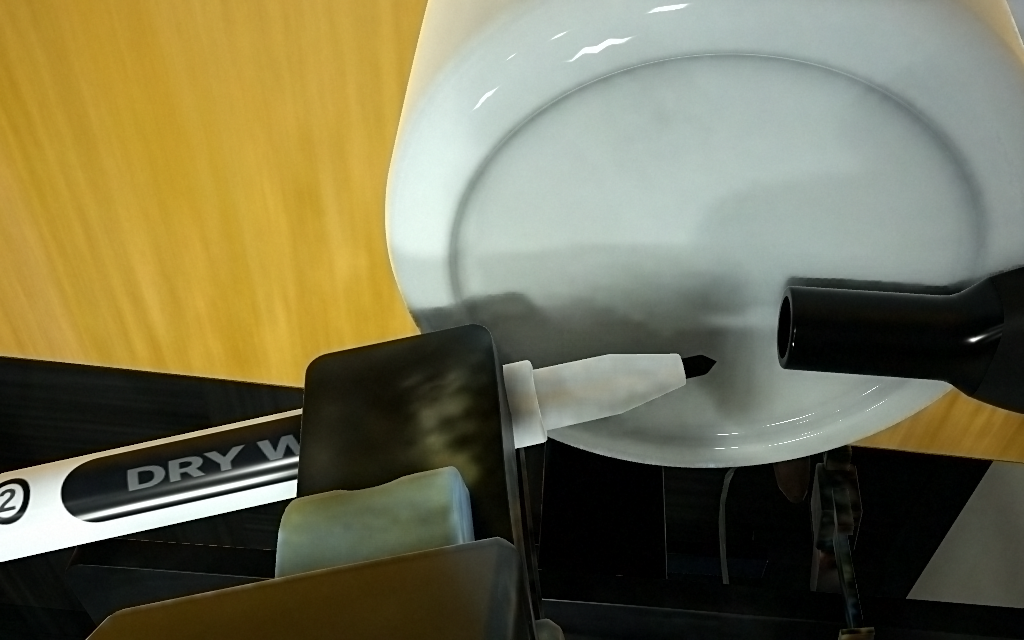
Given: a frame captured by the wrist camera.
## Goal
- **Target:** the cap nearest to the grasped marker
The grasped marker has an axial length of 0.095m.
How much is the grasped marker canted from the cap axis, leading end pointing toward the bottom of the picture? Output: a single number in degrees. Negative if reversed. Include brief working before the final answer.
Leading end at [716, 361]
50 mm back along its center line: [300, 452]
If it were straight, that would be at [294, 332]
The difference has a component of 119.1 px toward the bottom of the picture
At about 8.4 px/mm, that's 119.1 / 8.4 = 14.2 mm
Its back end leans asin(14.2 / 50) = 16° that way, so its leading end points toward the top of the picture
So: -16
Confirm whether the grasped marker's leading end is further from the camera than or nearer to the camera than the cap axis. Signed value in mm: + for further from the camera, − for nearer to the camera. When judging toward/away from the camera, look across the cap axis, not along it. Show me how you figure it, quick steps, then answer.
Leading end at [716, 361], cap at [784, 327]
Gap along the axis ≈ 8.0 mm
Pushed straight in, it lands at [787, 366]
Its miss has a component of 5.6 px nearer to the camera
Scale that way ≈ 1.66 px/mm
Offset = 5.6 / 1.66 = 3.4 mm
So: -3.4
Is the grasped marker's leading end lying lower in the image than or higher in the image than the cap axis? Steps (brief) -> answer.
Leading end at [716, 361], cap at [784, 327]
Gap along the axis ≈ 8.0 mm
Pushed straight in, it lands at [787, 366]
Its miss has a component of 38.8 px toward the bottom of the picture
Scale that way ≈ 8.6 px/mm
Offset = 38.8 / 8.6 = 4.5 mm
So: lower
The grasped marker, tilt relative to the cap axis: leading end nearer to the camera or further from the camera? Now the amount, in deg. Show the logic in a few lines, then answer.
If it were straight, the grasped marker would be seen about 83° from end-on
It's seen about 82° from end-on
Its back end leans 83 - 82 = 1° nearer to the camera, so its leading end points further from the camera
So: further, 1°
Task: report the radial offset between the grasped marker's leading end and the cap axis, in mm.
5.6 mm
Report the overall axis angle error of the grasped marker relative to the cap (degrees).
17°
